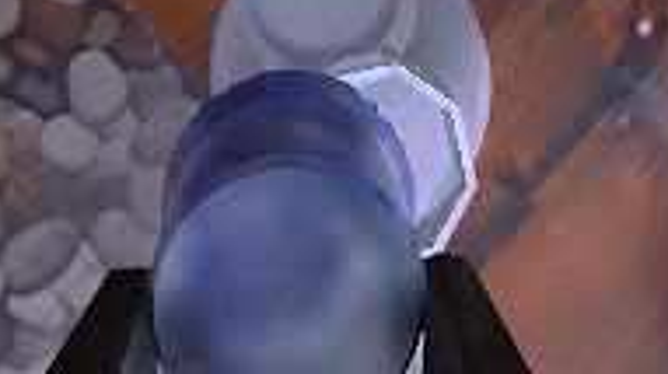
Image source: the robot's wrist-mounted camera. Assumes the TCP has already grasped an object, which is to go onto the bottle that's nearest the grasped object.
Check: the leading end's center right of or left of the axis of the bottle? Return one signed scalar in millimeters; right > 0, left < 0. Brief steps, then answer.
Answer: Leading end at [289, 195], bottle at [380, 167]
Gap along the axis ≈ 4.6 mm
Pushed straight on, it lands at [289, 182]
Its miss has a component of 92.5 px left
Scale that way ≈ 7.21 px/mm
Offset = 92.5 / 7.21 = 12.8 mm
Final answer: -12.8
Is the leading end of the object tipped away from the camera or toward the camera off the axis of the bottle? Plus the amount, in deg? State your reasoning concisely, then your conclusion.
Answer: Leading end at [289, 195]
20 mm back along its center line: [287, 304]
If it were straight, that would be at [287, 272]
The difference has a component of 32.4 px away from the camera
At about 10.6 px/mm, that's 32.4 / 10.6 = 3.1 mm
Its tail end leans asin(3.1 / 20) = 9° that way, so its leading end points toward the camera
Final answer: toward, 9 degrees
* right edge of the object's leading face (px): [411, 175]
